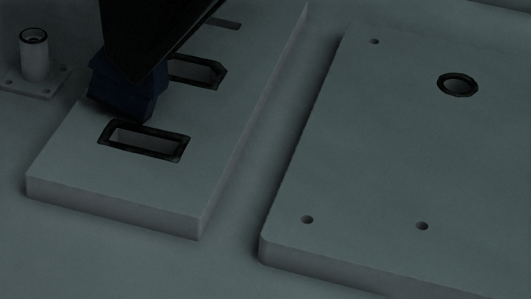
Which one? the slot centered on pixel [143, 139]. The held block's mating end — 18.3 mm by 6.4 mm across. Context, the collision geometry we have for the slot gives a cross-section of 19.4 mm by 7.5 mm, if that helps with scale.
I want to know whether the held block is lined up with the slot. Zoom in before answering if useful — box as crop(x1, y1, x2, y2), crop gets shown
crop(20, 0, 220, 200)
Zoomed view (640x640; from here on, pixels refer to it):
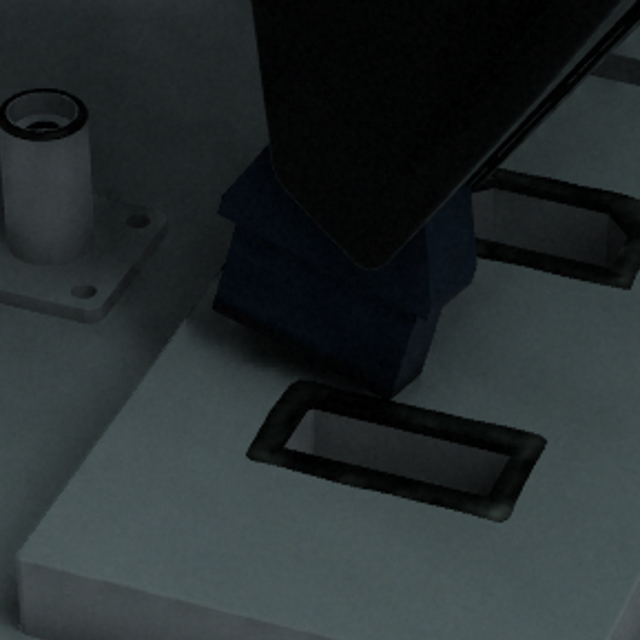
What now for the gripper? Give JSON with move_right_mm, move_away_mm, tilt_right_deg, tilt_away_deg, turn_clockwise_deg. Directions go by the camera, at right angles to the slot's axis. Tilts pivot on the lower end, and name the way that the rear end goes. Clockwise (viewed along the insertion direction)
{"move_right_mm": 7.0, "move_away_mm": -10.9, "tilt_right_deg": -15, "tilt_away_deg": -4, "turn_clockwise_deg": -7}
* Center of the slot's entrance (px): [396, 446]
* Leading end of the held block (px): [316, 341]
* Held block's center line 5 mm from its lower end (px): [331, 295]
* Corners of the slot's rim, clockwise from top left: [308, 397], [516, 446], [487, 497], [276, 446]
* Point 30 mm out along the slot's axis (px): [399, 160]
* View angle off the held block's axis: 59°
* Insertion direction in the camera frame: [-0.08, 0.78, 0.63]
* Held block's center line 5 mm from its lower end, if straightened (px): [316, 296]
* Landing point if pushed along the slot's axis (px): [317, 370]
